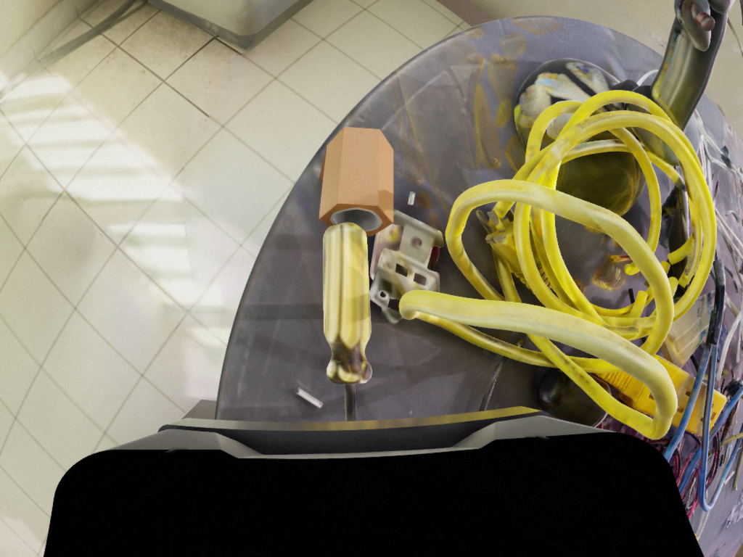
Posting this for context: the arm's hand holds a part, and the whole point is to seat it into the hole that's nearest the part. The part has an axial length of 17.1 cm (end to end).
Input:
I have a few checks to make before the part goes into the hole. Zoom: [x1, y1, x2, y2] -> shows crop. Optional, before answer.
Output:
[230, 180, 420, 370]
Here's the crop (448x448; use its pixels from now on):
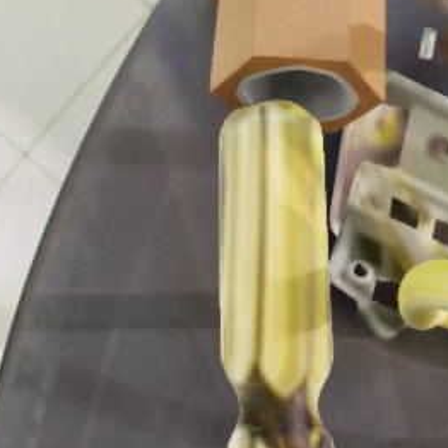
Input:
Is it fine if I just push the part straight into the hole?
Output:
No. Tilt the part's back end 4 degrees left, pivoting on its leading end. Move the part 0.47 cm right. Then slide it straight in.
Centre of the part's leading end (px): (270, 110)
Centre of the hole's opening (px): (297, 97)
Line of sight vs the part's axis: 63 degrees
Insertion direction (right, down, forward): [0.03, -0.94, 0.35]
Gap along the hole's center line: 0.30 cm
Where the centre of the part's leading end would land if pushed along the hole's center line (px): (271, 95)
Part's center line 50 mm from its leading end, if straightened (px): (254, 387)
